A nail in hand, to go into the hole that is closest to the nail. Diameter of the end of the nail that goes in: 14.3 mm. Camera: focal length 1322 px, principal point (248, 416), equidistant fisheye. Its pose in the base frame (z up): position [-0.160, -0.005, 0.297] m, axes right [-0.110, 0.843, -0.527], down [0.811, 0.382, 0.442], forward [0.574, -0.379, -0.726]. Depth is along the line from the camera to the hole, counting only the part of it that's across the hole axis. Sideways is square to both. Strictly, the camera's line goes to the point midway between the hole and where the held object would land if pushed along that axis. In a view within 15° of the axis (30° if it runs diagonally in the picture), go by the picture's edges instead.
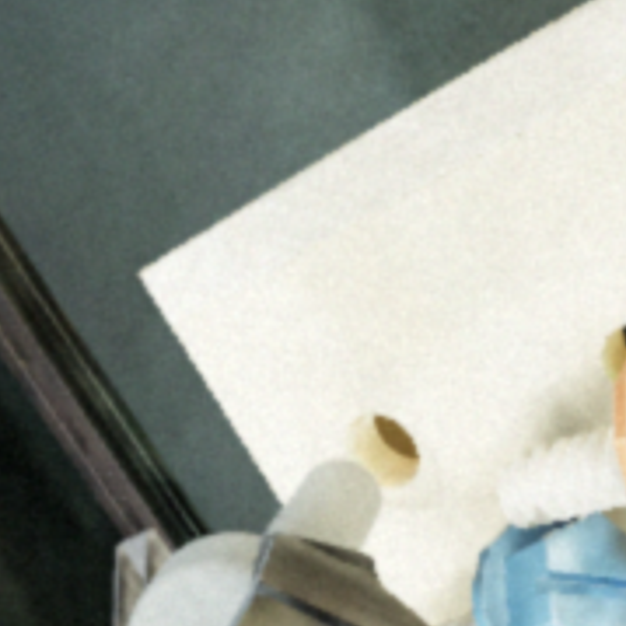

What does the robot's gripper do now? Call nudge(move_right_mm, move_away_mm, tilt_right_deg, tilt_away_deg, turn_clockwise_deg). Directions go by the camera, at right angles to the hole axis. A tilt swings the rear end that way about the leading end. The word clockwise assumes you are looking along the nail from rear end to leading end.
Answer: nudge(-0.5, 4.1, -6, 13, 0)

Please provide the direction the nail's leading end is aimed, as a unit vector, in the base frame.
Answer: [0.15, -0.19, -0.97]

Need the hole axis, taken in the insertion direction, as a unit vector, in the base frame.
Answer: [0.00, 0.00, -1.00]

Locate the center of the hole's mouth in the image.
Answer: (381, 451)

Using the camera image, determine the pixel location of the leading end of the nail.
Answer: (343, 495)

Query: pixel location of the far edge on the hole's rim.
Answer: (359, 474)

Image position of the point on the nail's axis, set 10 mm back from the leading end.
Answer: (326, 522)

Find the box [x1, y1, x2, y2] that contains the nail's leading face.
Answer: [303, 457, 383, 531]

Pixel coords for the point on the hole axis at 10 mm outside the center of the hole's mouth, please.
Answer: (356, 477)

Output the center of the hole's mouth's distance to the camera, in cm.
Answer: 24.3 cm

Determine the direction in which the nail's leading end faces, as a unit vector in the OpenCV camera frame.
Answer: [0.33, -0.38, 0.86]

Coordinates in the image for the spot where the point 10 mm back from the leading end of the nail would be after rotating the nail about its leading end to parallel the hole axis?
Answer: (314, 524)

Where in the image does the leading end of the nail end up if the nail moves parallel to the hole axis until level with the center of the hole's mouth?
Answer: (395, 441)
